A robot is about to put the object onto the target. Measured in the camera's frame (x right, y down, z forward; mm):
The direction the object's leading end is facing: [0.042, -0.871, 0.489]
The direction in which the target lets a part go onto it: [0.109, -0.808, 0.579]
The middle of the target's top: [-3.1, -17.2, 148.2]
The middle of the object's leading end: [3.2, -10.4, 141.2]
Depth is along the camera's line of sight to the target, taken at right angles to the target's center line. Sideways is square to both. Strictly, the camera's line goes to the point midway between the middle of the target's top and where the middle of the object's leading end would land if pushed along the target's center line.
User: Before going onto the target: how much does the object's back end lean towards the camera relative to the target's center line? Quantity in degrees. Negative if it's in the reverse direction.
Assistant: -6

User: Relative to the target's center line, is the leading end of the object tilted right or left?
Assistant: Left

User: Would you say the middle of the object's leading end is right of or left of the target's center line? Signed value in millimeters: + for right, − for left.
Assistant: 7.1

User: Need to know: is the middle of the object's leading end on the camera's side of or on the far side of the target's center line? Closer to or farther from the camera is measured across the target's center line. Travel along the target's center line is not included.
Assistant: Camera's side
